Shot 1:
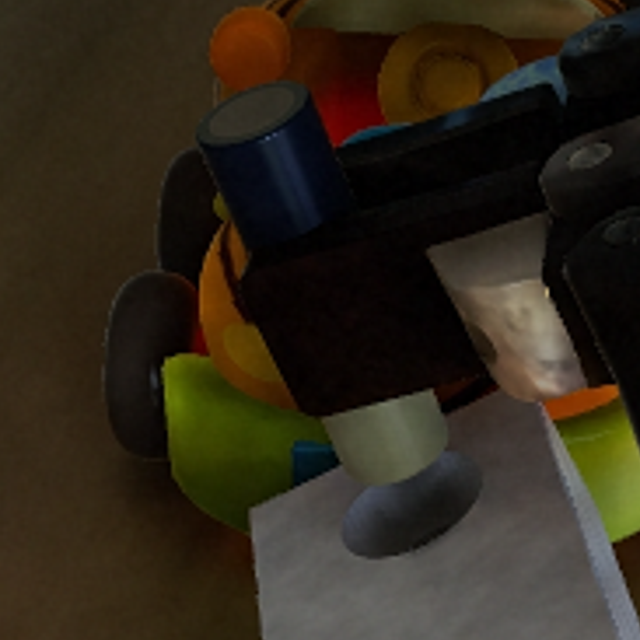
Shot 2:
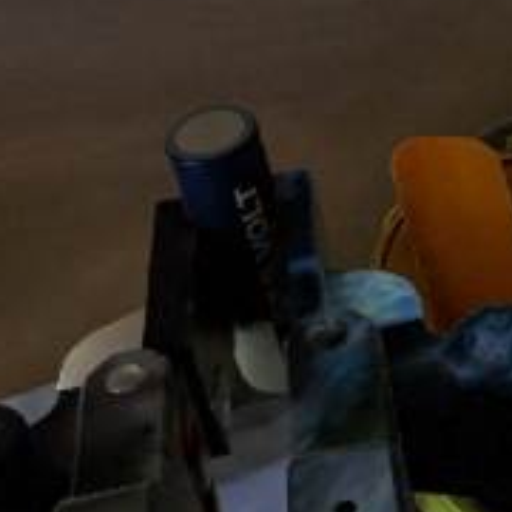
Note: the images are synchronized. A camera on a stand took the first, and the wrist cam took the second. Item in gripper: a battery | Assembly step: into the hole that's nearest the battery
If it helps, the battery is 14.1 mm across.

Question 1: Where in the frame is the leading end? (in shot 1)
[400, 458]

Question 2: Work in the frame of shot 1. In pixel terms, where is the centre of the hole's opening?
[411, 504]

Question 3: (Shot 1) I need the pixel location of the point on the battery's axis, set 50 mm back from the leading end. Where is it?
[252, 115]

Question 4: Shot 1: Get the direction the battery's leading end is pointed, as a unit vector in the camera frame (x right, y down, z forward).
[0.32, 0.73, 0.60]

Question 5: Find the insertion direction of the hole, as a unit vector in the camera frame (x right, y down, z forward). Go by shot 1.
[0.43, 0.72, 0.55]

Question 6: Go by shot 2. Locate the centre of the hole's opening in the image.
[247, 390]

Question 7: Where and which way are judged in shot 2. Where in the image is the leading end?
[283, 367]

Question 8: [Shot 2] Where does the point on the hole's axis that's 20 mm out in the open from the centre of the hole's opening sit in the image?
[220, 299]

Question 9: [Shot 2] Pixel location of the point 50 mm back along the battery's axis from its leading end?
[210, 133]

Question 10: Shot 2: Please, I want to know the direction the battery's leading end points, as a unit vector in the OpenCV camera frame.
[0.23, 0.75, 0.62]

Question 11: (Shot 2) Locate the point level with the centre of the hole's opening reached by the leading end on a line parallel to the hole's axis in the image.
[286, 378]

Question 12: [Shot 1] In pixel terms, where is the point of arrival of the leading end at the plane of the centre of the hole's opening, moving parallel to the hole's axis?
[408, 473]

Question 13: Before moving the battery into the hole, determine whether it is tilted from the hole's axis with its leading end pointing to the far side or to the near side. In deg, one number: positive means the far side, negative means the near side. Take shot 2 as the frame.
6.4

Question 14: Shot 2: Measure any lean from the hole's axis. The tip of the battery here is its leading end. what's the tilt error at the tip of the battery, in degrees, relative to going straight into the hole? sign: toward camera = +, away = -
-6.4°

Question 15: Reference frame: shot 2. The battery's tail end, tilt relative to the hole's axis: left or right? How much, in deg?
Left, 1.8°

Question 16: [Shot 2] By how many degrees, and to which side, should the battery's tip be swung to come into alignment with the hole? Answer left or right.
1.8 degrees, left

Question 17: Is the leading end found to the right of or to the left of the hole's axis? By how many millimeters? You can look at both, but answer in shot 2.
Right, 7 mm
